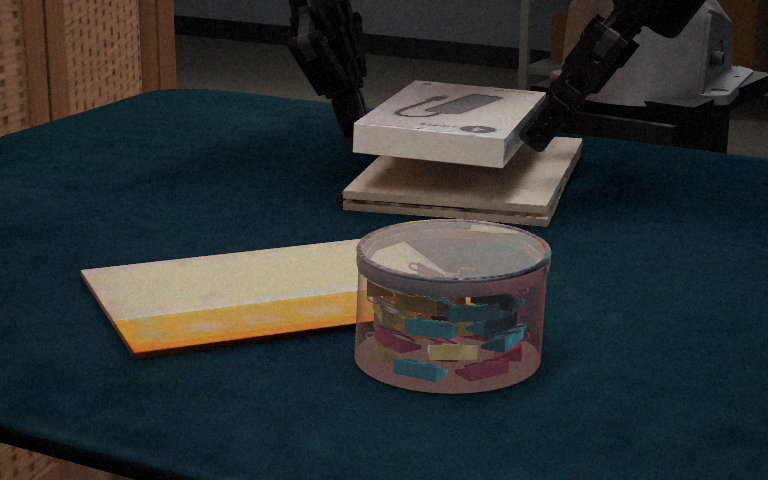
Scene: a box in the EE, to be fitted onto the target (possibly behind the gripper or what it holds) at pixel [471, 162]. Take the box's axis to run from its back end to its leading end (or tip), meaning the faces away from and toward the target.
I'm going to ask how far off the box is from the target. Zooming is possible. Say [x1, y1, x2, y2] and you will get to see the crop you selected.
[230, 0, 680, 450]
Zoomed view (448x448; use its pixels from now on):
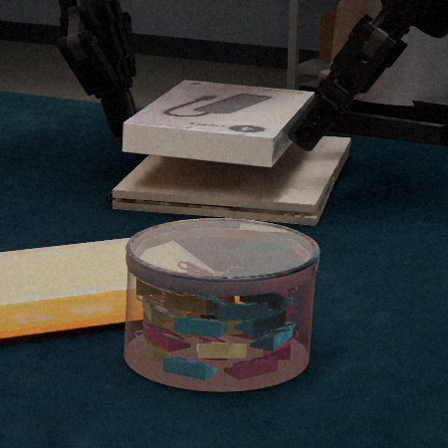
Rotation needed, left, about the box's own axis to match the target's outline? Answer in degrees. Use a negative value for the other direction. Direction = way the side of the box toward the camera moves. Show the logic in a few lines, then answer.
Across its leading end, its midline runs from (155, 126) to (294, 140)
Matched to the target, that would run from (155, 126) to (294, 140)
So it's rolled about 0°
So: 0
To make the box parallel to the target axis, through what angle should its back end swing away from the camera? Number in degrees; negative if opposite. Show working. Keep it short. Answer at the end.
If it were straight, the box would be seen about 77° from end-on
It's seen about 78° from end-on
Its back end leans 78 - 77 = 1° farther from the camera, so its leading end points closer to the camera
So: -1
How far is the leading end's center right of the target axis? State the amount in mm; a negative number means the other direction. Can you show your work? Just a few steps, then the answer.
Leading end at (224, 133), target at (240, 161)
Gap along the axis ≈ 24.9 mm
Pushed straight on, it lands at (223, 164)
Its miss has a component of 17.1 px left
Scale that way ≈ 1.28 px/mm
Offset = 17.1 / 1.28 = 13.4 mm
So: -13.4
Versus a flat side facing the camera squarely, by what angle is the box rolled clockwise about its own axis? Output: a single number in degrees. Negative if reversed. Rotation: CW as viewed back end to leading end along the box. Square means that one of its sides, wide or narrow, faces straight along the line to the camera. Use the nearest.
11
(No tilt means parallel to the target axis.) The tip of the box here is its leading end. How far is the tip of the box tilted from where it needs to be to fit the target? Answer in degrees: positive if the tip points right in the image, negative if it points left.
-2°
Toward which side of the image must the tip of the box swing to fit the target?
Right
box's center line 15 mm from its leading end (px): (225, 114)
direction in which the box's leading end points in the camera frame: [-0.05, 0.96, 0.29]
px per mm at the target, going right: 1.3
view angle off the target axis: 75°
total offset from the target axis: 16.1 mm
